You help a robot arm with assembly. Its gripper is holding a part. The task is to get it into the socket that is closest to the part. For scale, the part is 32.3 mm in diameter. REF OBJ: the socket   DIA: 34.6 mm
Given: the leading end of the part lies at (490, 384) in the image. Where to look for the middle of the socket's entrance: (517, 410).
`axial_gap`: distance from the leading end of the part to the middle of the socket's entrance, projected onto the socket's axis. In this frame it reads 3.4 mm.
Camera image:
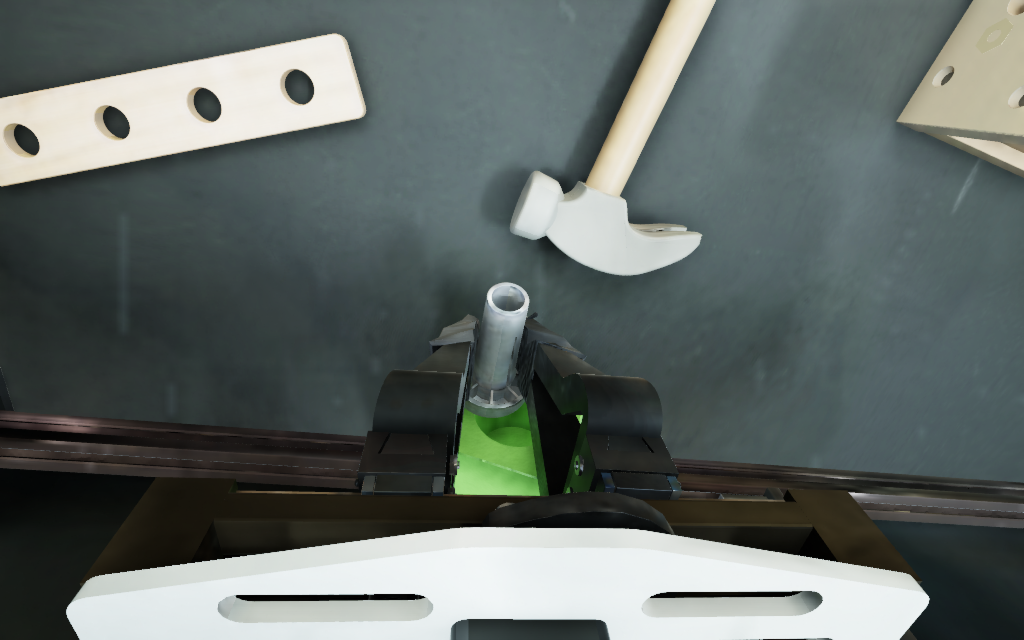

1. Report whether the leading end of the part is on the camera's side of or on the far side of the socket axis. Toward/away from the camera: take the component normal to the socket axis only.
Far side

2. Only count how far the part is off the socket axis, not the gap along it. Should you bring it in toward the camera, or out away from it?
In toward the camera

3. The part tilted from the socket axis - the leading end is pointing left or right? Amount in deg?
Left, 5 degrees

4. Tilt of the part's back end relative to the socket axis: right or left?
Right

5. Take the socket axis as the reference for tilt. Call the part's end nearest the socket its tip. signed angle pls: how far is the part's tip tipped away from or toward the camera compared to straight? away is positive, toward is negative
+12°

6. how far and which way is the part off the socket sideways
11.5 mm left

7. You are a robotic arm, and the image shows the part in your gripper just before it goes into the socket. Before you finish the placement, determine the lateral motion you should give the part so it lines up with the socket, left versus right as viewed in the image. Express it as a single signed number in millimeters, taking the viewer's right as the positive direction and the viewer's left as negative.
+11.5 mm

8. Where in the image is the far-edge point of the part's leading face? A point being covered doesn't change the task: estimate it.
(494, 351)

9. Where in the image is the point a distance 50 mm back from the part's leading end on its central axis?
(505, 309)

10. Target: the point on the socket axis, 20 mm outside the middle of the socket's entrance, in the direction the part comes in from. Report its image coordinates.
(520, 376)

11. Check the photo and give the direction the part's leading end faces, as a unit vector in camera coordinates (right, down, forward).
[-0.14, 0.60, 0.79]

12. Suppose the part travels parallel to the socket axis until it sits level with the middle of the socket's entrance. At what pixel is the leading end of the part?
(490, 389)
